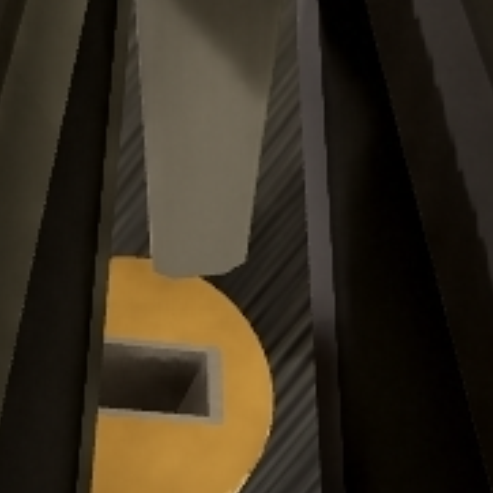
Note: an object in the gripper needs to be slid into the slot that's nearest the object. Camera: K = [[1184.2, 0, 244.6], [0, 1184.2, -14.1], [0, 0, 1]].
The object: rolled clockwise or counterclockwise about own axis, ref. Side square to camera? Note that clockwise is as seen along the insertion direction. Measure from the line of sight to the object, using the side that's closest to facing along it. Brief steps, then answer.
Across its leading end, its midline runs from (152, 272) to (242, 261)
Square to the camera, that would run from (151, 265) to (243, 268)
So it's rolled about 10° counterclockwise
Answer: Counterclockwise
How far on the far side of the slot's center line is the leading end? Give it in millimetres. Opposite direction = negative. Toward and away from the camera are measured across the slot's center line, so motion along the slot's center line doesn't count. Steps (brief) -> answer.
Leading end at (197, 267), slot at (139, 377)
Gap along the axis ≈ 23.3 mm
Pushed straight in, it lands at (139, 394)
Its miss has a component of 14.8 px toward the camera
Scale that way ≈ 9.31 px/mm
Offset = 14.8 / 9.31 = 1.6 mm
Answer: -1.6
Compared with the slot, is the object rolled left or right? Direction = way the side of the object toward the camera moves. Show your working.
Across its leading end, its midline runs from (152, 272) to (242, 261)
Matched to the slot, that would run from (151, 267) to (243, 266)
So it's rolled about 7° right
Answer: Right
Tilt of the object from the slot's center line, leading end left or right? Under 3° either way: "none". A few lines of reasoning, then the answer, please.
Leading end at (197, 267)
20 mm back along its center line: (203, 116)
If it were straight, that would be at (264, 122)
The difference has a component of 57.5 px left
At about 13.52 px/mm, that's 57.5 / 13.52 = 4.3 mm
Its rear end leans asin(4.3 / 20) = 12° that way, so its leading end points right
Answer: Right
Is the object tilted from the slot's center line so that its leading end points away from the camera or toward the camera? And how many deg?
5° away
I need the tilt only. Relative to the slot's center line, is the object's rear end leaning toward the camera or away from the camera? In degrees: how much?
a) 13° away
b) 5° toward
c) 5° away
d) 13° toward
b
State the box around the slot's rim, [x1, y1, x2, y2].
[66, 339, 209, 416]
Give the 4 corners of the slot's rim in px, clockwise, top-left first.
(70, 339), (207, 352), (209, 416), (66, 404)
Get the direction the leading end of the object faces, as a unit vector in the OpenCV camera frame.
[-0.05, 0.72, 0.69]
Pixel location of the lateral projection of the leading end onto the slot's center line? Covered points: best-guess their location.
(197, 249)
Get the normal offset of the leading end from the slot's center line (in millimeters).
1.7
